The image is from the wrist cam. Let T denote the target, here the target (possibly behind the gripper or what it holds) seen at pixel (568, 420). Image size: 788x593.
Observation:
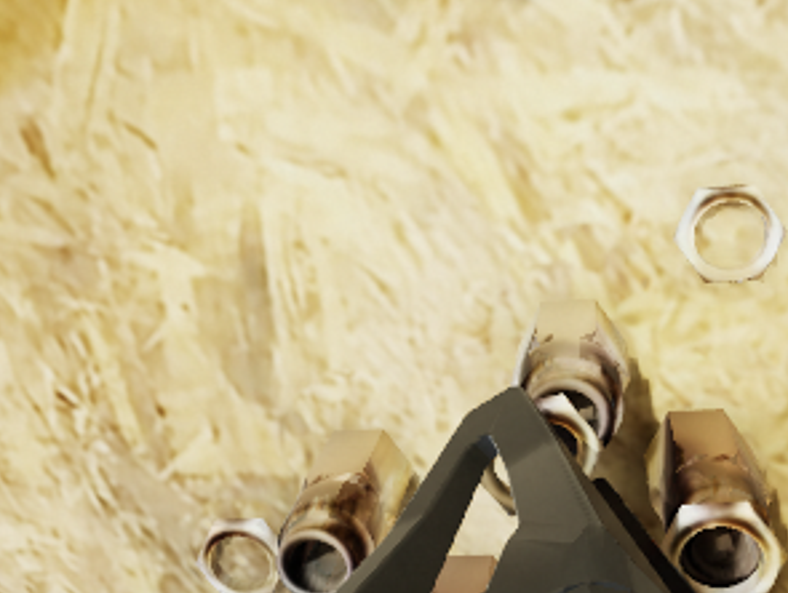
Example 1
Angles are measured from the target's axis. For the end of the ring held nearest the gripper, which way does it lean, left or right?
right
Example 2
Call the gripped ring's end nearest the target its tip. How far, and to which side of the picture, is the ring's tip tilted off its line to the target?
16° to the left
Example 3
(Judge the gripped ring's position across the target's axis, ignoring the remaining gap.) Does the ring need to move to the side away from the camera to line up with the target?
No
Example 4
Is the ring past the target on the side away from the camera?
Yes
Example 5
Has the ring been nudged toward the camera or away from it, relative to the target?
Away from it
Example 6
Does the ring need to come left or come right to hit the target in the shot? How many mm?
Right, 7 mm
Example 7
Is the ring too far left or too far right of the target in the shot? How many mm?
Left, 7 mm
